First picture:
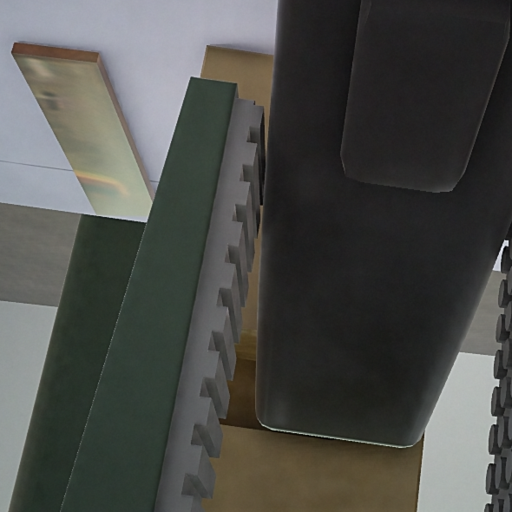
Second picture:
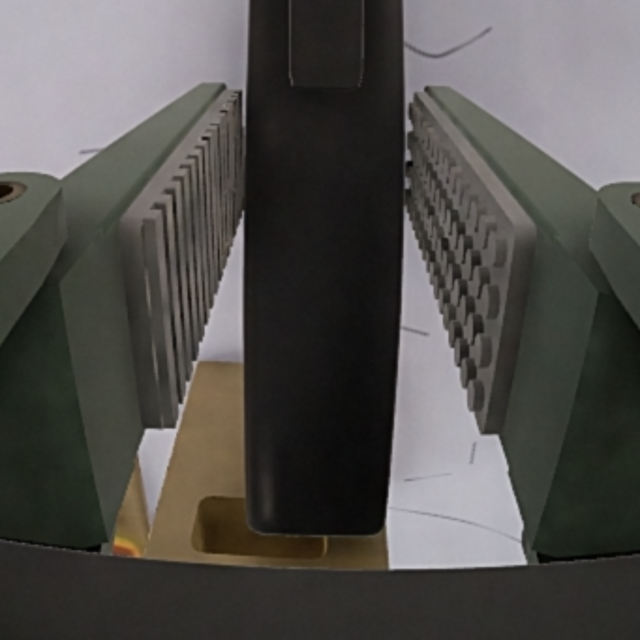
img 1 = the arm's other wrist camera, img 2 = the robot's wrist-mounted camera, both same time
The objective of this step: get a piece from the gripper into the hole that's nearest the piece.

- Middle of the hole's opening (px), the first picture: [274, 381]
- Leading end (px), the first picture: [341, 395]
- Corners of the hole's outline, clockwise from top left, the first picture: [202, 322], [361, 345], [349, 442], [184, 419]
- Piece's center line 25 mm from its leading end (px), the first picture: [354, 337]
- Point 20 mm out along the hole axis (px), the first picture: [275, 361]
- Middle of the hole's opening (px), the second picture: [260, 526]
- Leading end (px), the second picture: [315, 516]
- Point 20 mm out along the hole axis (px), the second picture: [259, 462]
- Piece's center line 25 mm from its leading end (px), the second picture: [319, 414]
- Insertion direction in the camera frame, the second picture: [-0.01, 0.90, 0.44]
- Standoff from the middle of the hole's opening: 6.0 mm
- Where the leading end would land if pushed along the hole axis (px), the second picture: [314, 534]
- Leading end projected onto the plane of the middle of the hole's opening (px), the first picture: [339, 399]
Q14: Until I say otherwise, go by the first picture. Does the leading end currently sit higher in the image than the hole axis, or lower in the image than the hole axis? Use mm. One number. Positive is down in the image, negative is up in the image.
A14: 3.2
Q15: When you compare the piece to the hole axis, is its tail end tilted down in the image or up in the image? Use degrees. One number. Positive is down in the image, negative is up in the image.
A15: -12
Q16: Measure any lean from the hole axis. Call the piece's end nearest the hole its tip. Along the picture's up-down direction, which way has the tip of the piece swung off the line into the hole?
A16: Downward
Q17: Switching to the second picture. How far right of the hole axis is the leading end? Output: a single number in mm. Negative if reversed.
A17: 12.1
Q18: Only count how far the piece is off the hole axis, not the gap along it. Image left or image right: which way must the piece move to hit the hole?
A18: Image left
